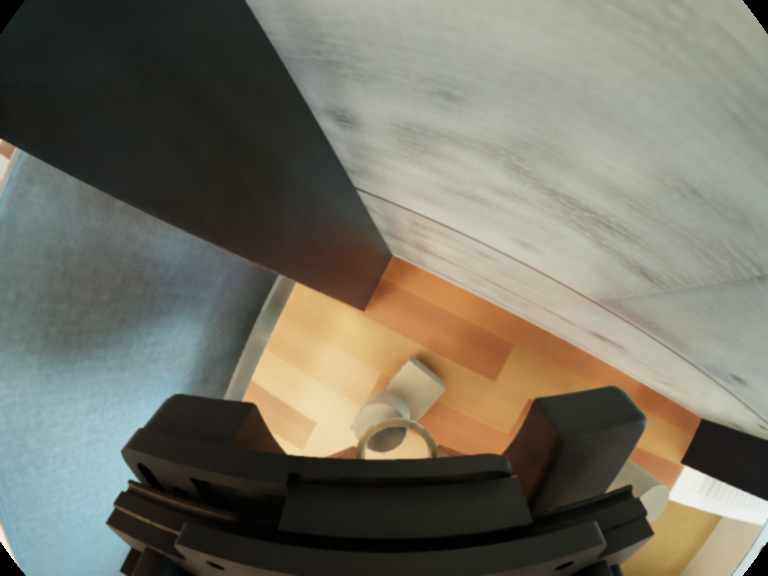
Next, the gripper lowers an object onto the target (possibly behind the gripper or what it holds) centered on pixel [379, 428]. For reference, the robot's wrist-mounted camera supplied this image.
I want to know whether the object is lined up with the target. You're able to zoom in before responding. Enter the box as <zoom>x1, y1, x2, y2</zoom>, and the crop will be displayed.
<zoom>300, 340, 470, 510</zoom>
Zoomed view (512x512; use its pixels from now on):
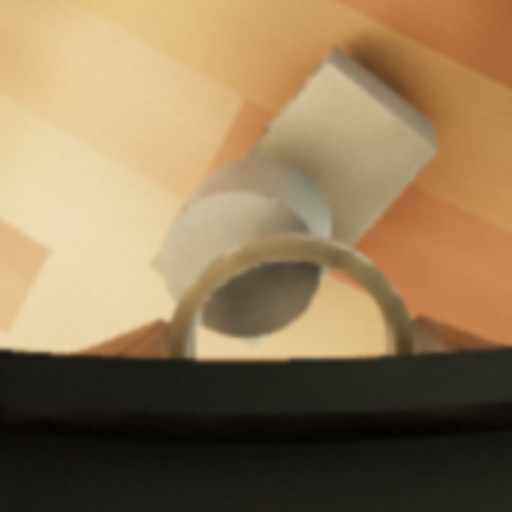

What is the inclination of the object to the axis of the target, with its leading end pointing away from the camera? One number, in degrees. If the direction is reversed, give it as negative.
15

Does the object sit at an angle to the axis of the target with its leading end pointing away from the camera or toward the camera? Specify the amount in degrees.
15° away

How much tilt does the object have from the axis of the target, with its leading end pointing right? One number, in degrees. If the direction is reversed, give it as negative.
-1

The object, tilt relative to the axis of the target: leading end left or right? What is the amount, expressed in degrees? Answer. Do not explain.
1° left

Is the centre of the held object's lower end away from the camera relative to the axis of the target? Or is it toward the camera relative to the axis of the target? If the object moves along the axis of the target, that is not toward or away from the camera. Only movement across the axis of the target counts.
Away

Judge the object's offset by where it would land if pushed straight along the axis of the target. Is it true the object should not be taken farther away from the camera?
Yes

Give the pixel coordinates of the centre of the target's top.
(239, 266)

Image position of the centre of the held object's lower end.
(291, 343)

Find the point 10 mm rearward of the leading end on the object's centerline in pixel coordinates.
(291, 354)

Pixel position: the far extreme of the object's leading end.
(253, 444)

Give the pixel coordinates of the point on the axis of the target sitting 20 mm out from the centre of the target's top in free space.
(219, 307)

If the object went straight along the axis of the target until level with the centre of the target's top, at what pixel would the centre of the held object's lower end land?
(294, 331)
